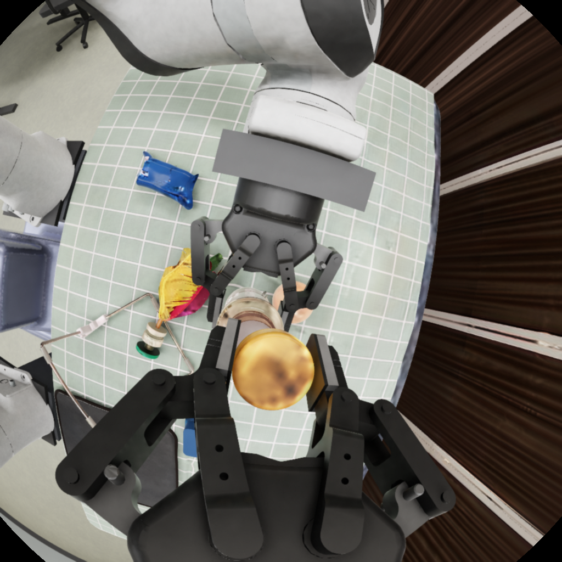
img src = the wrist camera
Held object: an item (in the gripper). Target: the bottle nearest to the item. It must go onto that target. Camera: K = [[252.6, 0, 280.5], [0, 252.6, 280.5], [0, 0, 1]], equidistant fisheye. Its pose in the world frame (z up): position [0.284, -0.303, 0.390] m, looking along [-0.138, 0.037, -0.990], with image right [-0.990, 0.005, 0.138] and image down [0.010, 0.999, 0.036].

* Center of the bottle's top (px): (251, 345)
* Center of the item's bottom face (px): (270, 365)
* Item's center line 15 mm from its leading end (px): (273, 372)
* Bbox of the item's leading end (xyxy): [232, 328, 307, 400]
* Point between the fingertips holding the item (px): (273, 346)
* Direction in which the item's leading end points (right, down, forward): [-0.15, 0.10, 0.98]
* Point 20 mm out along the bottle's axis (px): (252, 355)
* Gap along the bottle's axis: 34.4 mm
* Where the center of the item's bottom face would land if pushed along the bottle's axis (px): (265, 346)
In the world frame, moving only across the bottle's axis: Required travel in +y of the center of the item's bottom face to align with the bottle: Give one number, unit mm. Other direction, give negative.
-1.0
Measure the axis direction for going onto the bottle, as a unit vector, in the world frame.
[0.00, 0.00, -1.00]
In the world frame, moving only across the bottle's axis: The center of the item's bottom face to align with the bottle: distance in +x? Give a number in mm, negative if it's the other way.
8.8
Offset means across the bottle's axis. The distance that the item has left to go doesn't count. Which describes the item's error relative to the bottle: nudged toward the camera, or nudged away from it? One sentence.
It's nudged away from the camera.
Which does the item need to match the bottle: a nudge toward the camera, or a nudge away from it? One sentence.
It needs a nudge toward the camera.
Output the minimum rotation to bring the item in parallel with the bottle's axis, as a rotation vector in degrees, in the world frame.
[-8, 1, 0]
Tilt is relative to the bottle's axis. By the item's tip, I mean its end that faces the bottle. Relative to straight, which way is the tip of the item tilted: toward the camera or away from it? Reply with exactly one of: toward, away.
away
